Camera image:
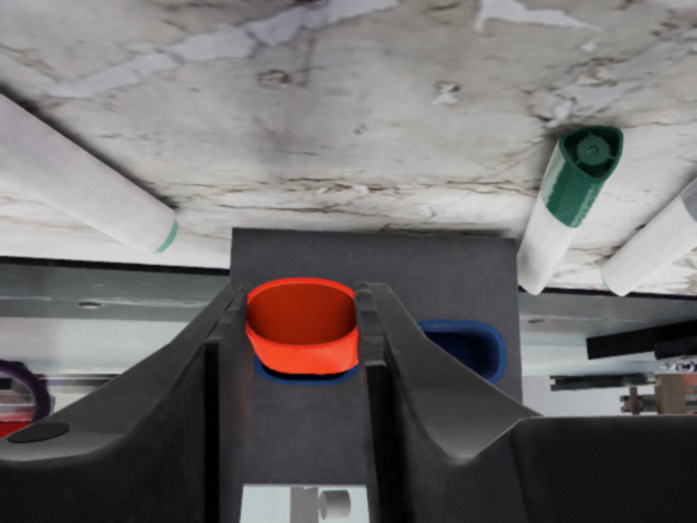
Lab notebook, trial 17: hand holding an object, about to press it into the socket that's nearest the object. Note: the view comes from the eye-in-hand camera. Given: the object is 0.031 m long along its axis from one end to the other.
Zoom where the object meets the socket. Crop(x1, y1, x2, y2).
crop(230, 280, 400, 450)
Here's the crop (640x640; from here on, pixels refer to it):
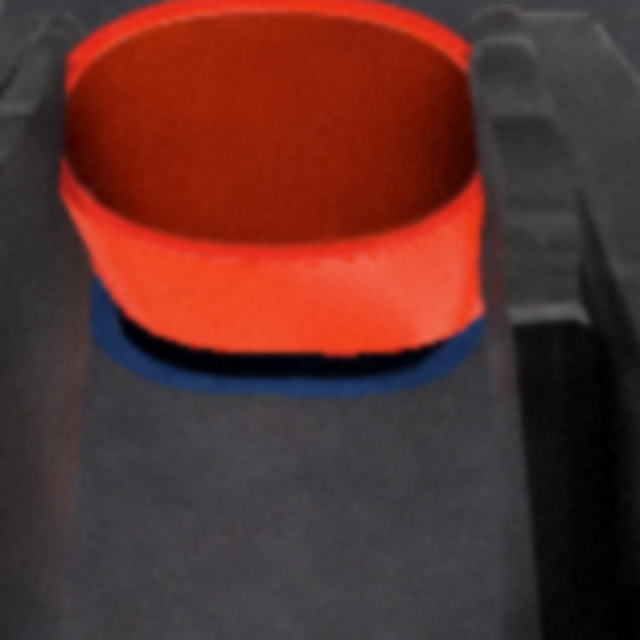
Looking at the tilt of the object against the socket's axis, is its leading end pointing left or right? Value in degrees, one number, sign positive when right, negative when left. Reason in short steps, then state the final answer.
Leading end at (304, 227)
30 mm back along its center line: (274, 126)
If it were straight, that would be at (319, 164)
The difference has a component of 45.9 px left
At about 18.32 px/mm, that's 45.9 / 18.32 = 2.5 mm
Its tail end leans asin(2.5 / 30) = 5° that way, so its leading end points right
Answer: 5
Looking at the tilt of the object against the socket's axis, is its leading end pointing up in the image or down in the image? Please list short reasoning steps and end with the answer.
Leading end at (304, 227)
30 mm back along its center line: (274, 126)
If it were straight, that would be at (319, 164)
The difference has a component of 37.9 px up in the image
At about 18.16 px/mm, that's 37.9 / 18.16 = 2.1 mm
Its tail end leans asin(2.1 / 30) = 4° that way, so its leading end points down in the image
Answer: Down
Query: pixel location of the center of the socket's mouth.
(288, 263)
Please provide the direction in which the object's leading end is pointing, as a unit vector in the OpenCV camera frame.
[0.00, 0.30, 0.96]
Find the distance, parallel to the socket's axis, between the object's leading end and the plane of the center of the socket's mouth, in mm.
Can't tell exactly when looking along the axis: about 20 to 41 mm. A look from the side would settle it.
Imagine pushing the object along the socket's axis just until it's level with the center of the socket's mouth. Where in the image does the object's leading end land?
(295, 265)
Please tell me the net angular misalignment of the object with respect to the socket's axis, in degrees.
6
